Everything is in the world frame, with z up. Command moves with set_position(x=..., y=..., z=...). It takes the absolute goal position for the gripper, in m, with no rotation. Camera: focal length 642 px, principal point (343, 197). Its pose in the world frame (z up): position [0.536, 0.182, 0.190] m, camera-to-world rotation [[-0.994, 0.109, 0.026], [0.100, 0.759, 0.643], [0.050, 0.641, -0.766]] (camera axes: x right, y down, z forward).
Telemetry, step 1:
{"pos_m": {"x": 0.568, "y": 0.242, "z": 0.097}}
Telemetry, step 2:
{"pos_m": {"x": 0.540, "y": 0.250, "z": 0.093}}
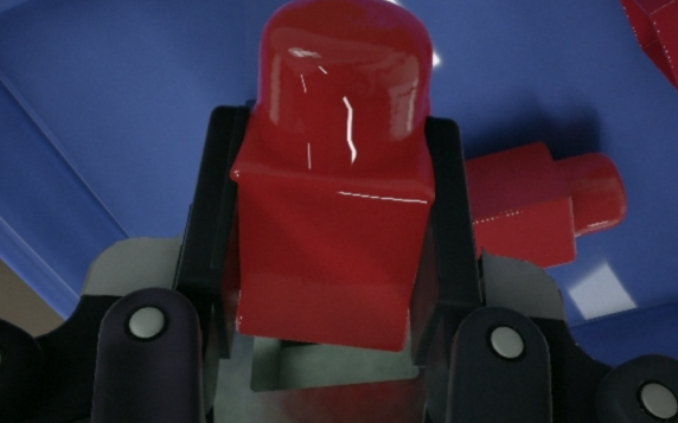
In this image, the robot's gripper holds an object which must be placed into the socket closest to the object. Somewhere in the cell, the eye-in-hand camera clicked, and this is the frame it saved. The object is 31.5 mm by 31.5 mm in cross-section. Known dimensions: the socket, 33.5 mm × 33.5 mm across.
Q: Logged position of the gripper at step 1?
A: {"x": 0.568, "y": 0.242, "z": 0.097}
